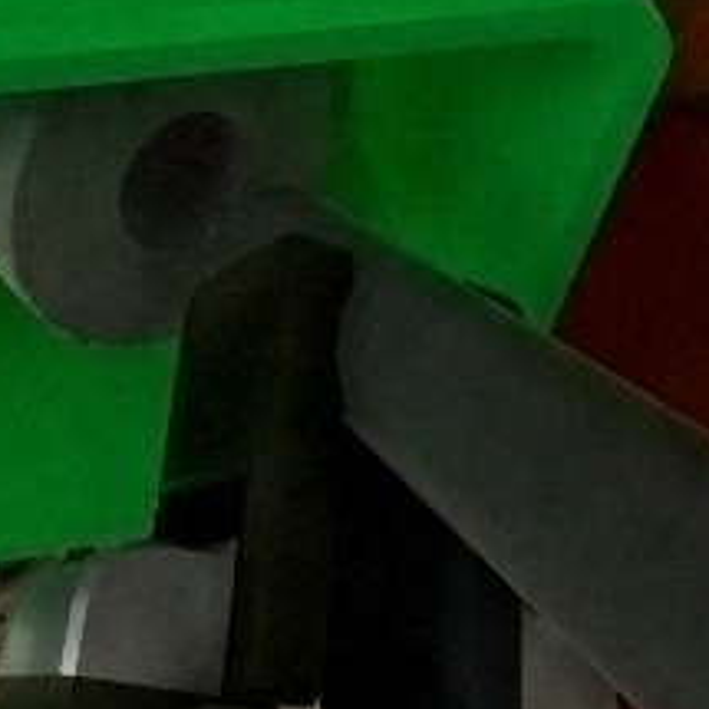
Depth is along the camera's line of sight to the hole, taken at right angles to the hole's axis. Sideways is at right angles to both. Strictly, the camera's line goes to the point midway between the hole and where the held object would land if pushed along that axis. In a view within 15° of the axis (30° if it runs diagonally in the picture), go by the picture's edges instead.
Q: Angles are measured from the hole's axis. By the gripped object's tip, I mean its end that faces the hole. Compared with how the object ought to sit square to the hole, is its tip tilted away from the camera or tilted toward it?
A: Away from the camera
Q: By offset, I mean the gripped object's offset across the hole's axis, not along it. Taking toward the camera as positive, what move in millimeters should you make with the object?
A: 10.3 mm
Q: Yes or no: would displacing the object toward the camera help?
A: Yes
